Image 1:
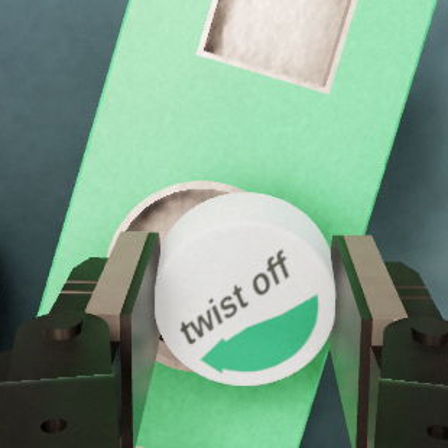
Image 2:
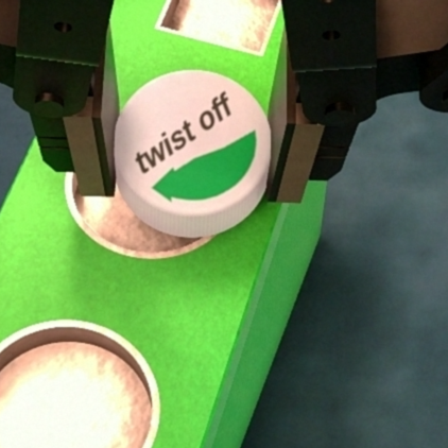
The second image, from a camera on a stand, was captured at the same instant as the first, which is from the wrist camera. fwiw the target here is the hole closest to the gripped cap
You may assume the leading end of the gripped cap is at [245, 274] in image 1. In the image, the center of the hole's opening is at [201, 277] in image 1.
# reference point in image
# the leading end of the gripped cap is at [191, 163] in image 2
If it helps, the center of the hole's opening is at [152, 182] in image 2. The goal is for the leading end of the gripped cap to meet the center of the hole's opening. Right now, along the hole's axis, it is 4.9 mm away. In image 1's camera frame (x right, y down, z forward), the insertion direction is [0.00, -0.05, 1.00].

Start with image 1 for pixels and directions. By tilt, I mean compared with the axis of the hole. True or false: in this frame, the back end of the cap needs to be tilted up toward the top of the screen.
True
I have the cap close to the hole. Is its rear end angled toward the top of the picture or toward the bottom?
Bottom
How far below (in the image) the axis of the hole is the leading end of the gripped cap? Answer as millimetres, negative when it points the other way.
-2
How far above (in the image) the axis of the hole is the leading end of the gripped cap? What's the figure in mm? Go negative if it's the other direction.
2
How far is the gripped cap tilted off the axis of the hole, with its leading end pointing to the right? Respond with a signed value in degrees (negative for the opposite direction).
0
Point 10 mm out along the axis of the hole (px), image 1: [199, 291]
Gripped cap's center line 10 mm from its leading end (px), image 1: [245, 300]
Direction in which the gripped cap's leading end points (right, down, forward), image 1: [0.01, -0.26, 0.97]
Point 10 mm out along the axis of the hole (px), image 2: [151, 155]
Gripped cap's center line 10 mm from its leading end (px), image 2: [192, 145]
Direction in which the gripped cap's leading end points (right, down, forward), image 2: [0.00, 0.29, 0.96]
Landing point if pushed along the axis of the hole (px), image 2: [191, 176]
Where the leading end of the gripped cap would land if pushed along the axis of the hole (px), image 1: [244, 268]
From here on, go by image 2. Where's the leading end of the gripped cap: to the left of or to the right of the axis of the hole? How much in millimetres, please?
Right, 8 mm
